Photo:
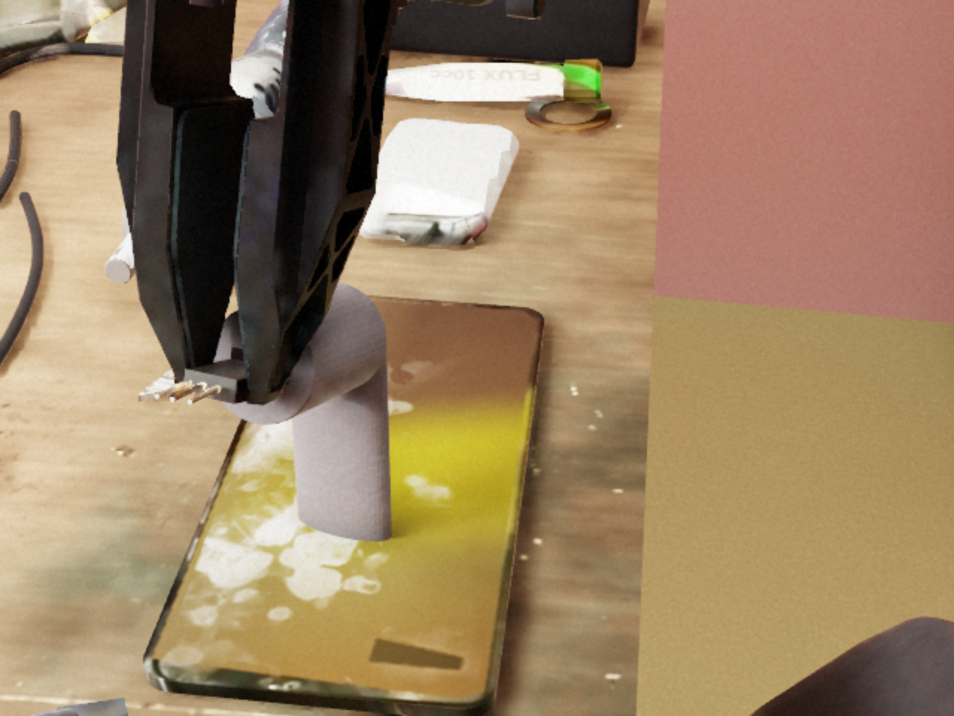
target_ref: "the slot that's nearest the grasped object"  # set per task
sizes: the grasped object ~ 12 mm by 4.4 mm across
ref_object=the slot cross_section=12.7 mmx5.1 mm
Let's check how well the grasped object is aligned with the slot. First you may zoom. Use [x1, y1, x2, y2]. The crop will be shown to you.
[160, 290, 350, 480]
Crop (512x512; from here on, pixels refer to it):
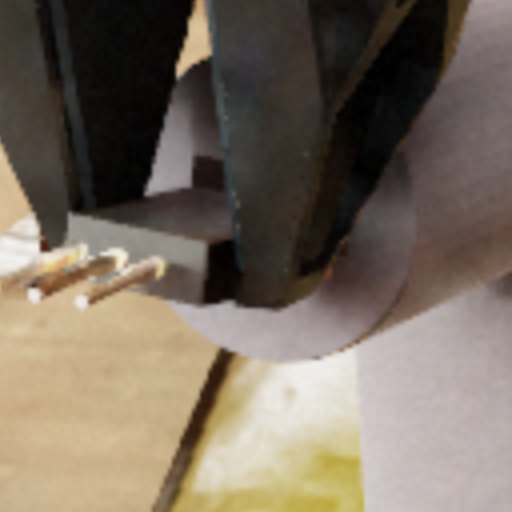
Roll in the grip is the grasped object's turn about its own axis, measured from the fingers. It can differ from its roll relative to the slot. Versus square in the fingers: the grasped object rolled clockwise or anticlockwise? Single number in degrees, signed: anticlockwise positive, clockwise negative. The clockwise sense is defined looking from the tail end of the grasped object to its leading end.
0.1
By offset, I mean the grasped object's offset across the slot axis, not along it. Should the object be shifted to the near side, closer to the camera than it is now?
Yes
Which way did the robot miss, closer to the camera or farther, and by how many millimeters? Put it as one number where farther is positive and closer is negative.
+0.7 mm
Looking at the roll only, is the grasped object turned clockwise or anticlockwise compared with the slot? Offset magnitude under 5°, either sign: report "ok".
ok
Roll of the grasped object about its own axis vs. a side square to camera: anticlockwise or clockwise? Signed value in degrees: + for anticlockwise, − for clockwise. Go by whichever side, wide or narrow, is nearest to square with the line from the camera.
-23.9
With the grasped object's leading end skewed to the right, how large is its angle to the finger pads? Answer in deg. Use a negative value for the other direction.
1.0
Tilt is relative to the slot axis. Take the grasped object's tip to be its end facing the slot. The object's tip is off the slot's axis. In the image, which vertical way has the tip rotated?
Down
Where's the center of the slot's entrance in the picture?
(270, 205)
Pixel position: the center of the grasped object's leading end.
(262, 231)
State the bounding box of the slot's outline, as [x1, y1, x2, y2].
[186, 154, 354, 258]
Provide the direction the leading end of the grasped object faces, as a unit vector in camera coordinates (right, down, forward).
[0.34, -0.11, 0.93]
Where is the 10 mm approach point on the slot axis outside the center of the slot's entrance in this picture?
(205, 231)
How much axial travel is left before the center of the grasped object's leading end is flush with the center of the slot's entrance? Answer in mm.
1.2 mm
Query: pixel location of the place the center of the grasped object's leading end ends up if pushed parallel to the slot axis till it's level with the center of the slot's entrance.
(269, 228)
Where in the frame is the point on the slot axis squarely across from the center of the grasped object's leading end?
(262, 208)
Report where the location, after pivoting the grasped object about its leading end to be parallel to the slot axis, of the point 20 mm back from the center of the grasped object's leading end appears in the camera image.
(127, 285)
